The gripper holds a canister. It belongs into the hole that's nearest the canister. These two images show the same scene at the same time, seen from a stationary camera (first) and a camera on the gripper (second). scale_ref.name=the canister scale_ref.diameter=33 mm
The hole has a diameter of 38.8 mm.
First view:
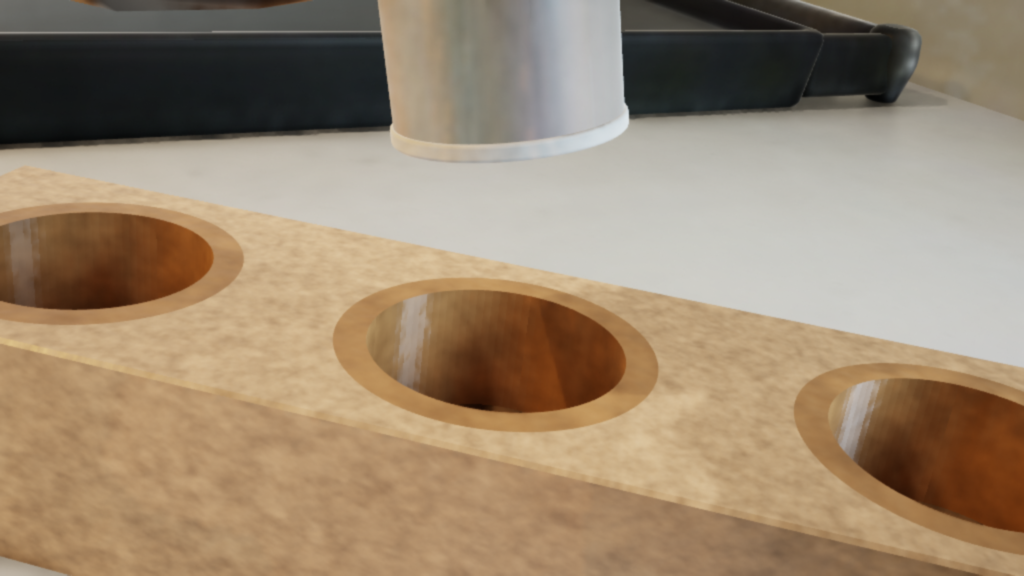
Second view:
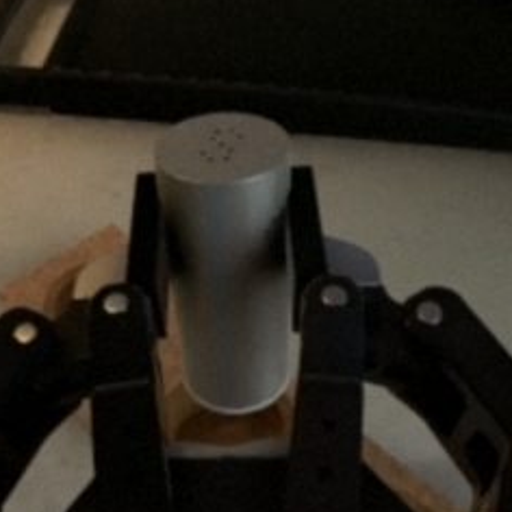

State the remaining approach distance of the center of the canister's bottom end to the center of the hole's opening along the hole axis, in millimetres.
32 mm
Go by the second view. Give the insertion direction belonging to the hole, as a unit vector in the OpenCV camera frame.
[-0.10, 0.77, 0.63]
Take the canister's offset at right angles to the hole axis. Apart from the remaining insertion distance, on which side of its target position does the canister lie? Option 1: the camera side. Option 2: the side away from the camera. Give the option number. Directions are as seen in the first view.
2
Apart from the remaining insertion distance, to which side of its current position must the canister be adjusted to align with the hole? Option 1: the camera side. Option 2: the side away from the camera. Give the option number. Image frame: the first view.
1
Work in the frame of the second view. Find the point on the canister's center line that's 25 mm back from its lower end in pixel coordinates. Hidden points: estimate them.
(232, 314)
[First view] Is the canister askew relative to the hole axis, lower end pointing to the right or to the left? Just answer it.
Right
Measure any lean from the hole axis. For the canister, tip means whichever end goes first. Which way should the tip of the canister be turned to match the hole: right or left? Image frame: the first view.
Left
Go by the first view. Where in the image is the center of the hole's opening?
(497, 345)
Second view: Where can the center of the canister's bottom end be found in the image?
(236, 371)
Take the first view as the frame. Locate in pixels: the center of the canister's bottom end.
(510, 131)
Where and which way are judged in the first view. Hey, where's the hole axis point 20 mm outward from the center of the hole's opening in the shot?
(511, 219)
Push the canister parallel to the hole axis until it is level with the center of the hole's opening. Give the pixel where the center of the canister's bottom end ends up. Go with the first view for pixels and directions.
(486, 338)
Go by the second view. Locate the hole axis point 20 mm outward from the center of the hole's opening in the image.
(234, 397)
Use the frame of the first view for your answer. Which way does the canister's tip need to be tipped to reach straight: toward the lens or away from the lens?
Away from the lens, by 2.4°.
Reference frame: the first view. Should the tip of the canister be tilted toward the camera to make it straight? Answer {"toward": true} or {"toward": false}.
{"toward": false}
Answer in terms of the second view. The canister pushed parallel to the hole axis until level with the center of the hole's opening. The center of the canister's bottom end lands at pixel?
(227, 419)
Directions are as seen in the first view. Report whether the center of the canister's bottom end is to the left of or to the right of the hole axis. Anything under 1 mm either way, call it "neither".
Left
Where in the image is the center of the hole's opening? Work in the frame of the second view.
(228, 425)
